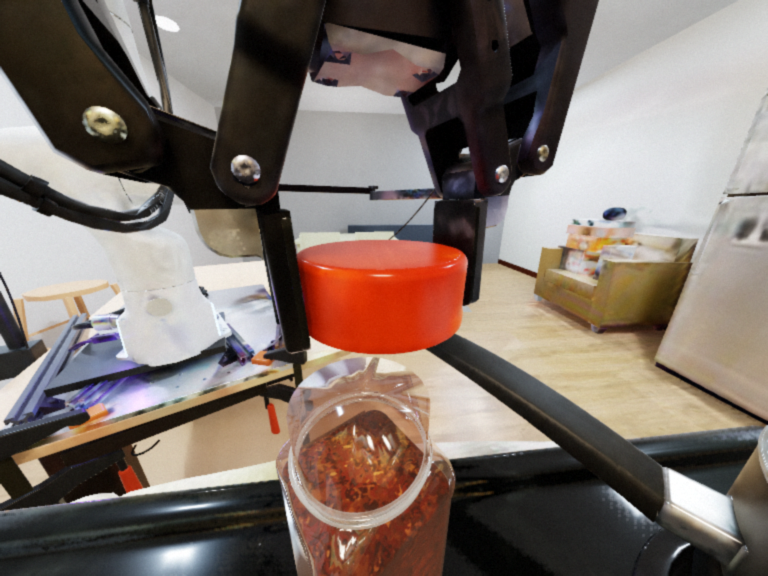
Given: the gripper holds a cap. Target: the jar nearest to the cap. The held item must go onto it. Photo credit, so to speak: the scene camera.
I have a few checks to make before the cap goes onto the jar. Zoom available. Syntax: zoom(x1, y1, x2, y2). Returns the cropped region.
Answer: zoom(140, 180, 500, 540)
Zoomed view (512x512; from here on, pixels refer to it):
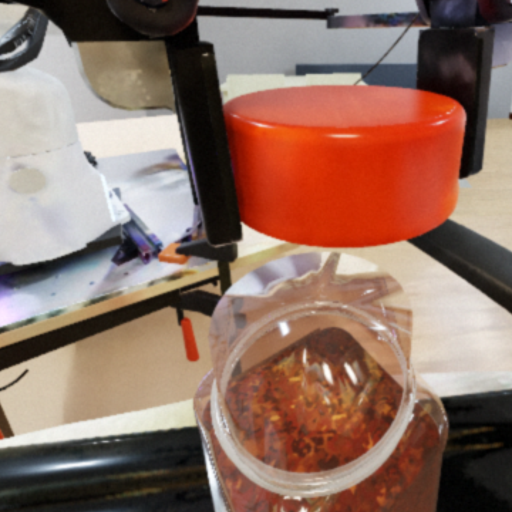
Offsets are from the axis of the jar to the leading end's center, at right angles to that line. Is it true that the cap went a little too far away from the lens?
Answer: Yes
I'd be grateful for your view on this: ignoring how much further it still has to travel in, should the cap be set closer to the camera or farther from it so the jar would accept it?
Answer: closer
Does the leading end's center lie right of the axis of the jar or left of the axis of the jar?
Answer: Right
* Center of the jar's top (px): (313, 307)
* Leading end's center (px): (343, 184)
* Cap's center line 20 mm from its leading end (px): (343, 107)
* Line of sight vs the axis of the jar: 48°
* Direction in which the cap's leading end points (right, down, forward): [0.00, 0.95, 0.32]
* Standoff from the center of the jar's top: 30.1 mm
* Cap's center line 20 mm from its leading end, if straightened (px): (343, 106)
